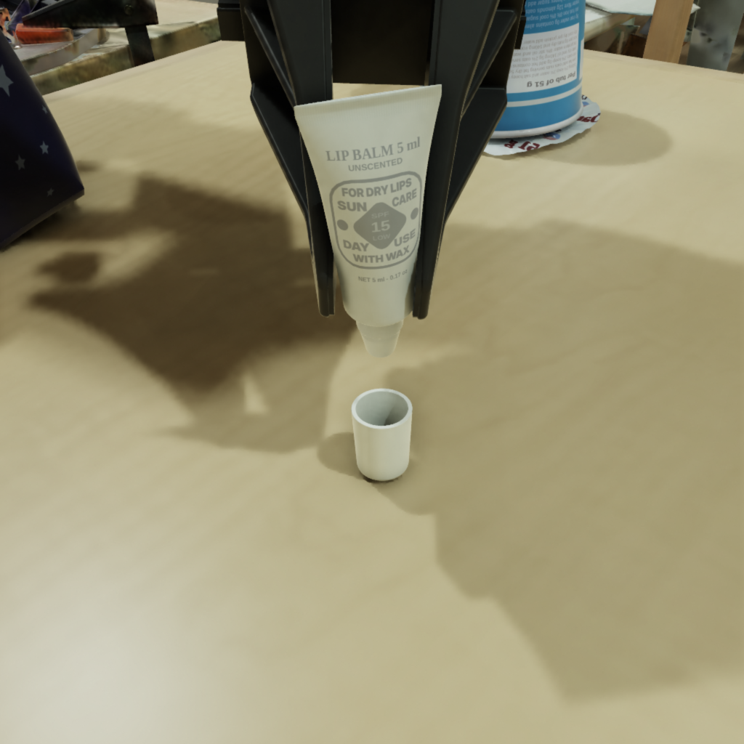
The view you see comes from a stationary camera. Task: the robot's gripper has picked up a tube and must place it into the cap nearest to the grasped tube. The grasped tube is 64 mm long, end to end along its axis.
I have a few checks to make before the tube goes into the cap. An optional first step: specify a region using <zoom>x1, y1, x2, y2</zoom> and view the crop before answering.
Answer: <zoom>250, 210, 510, 470</zoom>
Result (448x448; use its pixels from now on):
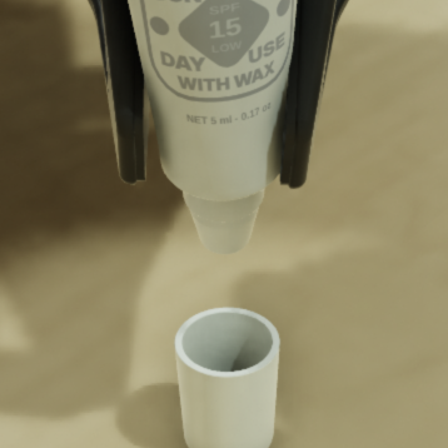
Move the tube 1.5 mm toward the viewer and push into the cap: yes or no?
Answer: No. Tilt the tube's rear end 12° away from the viewer, pivoting on its bottom. Then make that move, and push it straight in.
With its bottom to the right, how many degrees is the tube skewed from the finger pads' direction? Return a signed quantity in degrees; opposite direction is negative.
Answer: 3
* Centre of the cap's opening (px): (227, 341)
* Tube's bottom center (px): (225, 237)
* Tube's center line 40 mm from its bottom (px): (214, 1)
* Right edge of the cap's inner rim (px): (272, 339)
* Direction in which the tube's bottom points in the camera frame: [0.04, 0.63, 0.78]
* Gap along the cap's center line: 17.2 mm
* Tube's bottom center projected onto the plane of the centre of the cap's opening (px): (228, 333)
